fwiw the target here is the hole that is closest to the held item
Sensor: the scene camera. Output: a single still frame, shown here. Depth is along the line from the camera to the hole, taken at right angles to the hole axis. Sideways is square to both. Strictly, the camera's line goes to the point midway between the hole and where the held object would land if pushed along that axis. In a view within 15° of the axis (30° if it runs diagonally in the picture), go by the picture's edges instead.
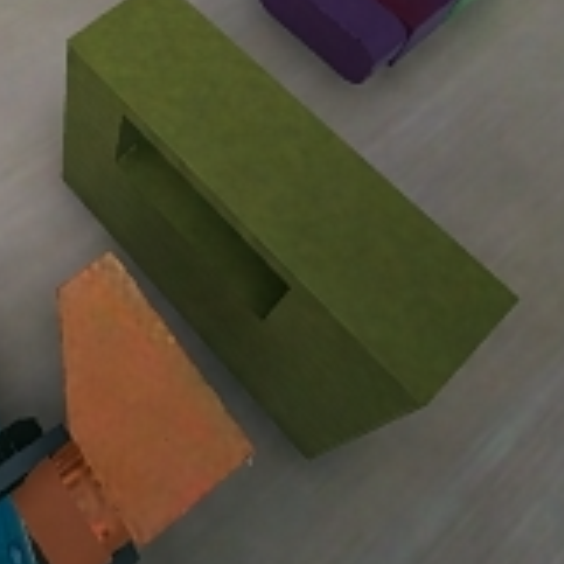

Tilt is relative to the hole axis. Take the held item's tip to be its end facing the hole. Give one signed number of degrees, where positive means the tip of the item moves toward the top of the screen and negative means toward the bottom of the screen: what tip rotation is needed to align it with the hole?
3
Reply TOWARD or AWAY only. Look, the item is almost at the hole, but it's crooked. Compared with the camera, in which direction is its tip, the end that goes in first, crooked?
TOWARD
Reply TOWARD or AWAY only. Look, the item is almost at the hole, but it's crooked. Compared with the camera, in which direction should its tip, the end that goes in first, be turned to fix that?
AWAY
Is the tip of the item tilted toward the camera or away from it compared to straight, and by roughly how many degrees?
Toward the camera, 7°
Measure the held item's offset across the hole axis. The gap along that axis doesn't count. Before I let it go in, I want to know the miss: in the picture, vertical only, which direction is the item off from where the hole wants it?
Down
